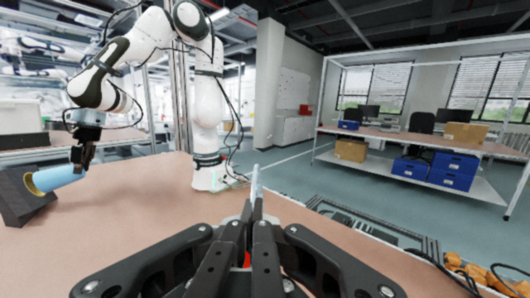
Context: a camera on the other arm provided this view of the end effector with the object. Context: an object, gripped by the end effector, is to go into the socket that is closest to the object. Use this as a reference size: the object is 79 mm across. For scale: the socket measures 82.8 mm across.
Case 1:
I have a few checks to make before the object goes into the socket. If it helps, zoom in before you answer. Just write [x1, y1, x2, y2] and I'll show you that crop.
[0, 140, 100, 240]
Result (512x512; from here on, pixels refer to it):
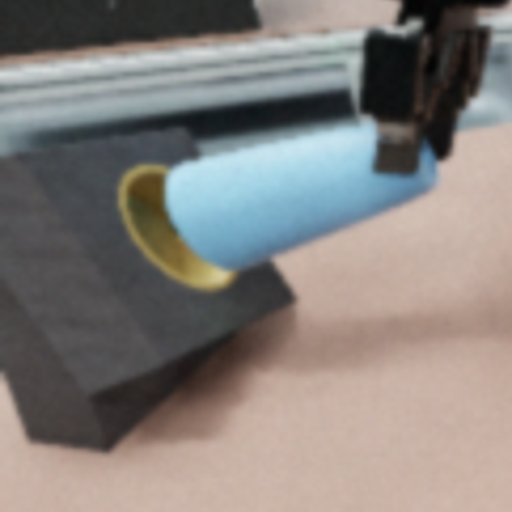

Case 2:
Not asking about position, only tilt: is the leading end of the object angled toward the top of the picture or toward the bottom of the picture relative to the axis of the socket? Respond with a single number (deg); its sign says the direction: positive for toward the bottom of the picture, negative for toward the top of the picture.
-4

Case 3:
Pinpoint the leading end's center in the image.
(212, 217)

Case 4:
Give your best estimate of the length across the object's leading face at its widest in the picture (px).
123 px

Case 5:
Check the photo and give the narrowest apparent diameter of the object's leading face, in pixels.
72 px

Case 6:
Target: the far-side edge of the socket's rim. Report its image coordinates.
(220, 214)

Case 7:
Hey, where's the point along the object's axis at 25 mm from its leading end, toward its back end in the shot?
(262, 202)

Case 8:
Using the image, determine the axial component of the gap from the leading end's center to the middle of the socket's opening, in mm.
11.5 mm

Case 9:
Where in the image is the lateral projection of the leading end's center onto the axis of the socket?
(206, 219)

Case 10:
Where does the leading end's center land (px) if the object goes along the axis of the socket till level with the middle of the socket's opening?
(189, 225)
